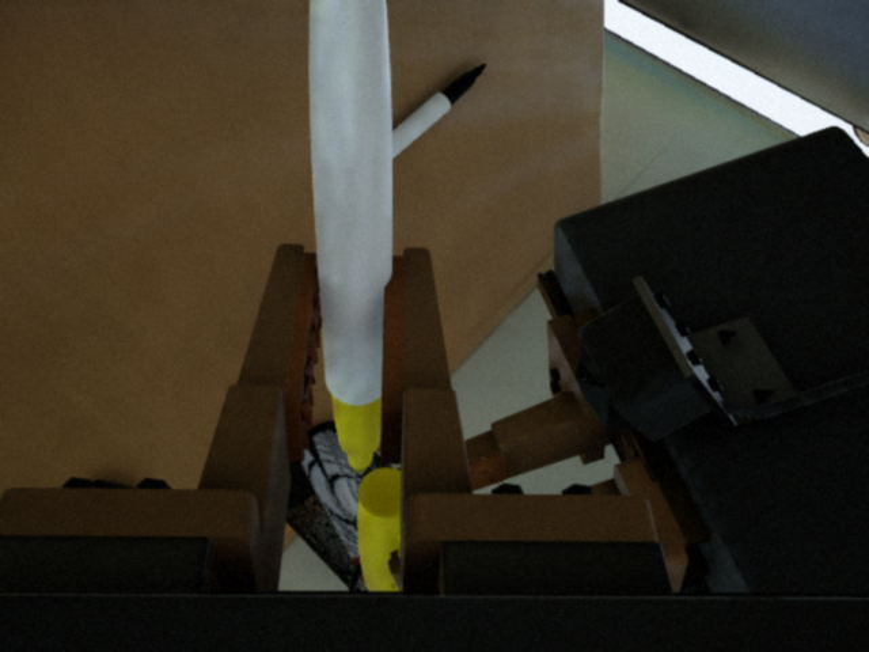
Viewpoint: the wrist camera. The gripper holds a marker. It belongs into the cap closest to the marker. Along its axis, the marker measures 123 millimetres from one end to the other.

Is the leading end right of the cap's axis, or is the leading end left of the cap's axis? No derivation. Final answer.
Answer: Left
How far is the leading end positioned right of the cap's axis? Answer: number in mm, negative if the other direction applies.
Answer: -6.0
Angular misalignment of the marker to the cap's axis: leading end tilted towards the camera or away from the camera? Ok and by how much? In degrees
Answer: 0°
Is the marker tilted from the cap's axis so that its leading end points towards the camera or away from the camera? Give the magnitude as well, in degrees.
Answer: 0°
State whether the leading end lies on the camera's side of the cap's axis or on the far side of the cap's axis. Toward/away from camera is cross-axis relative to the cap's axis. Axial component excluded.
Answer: Camera's side
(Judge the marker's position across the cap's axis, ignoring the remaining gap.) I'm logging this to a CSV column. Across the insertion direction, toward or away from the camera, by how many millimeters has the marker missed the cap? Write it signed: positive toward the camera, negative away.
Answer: 3.4
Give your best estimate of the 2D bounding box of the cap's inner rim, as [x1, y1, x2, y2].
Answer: [362, 470, 410, 514]
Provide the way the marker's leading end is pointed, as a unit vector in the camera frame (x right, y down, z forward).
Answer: [-0.05, 0.61, 0.79]
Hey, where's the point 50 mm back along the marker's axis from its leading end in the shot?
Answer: [356, 335]
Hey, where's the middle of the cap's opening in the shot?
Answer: [386, 492]
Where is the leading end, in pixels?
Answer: [360, 472]
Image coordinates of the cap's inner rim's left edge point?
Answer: [361, 492]
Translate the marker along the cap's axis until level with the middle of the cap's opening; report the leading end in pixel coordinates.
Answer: [360, 505]
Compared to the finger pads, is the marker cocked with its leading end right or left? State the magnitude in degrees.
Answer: 0°
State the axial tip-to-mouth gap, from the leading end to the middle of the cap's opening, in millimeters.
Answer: 16.0 mm
